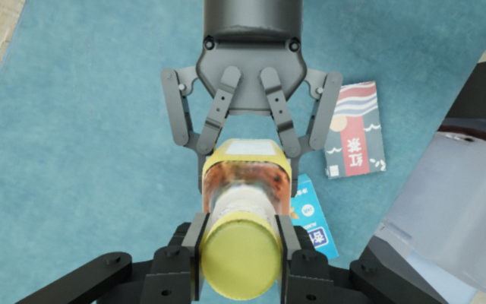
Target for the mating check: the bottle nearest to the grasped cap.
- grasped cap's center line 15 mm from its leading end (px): (241, 256)
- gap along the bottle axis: 3 mm
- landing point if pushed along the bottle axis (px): (242, 242)
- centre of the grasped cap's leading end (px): (241, 245)
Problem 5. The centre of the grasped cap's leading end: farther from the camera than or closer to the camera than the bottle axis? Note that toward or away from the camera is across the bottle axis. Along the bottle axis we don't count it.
farther
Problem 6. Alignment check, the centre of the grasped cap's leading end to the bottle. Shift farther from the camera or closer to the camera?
closer
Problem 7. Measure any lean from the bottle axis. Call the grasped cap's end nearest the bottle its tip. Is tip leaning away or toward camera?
away
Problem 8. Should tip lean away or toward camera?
toward
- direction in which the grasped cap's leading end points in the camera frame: [0.01, 0.01, 1.00]
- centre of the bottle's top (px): (242, 237)
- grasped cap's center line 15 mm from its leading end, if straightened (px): (239, 261)
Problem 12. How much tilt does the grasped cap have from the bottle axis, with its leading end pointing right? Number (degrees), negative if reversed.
-1
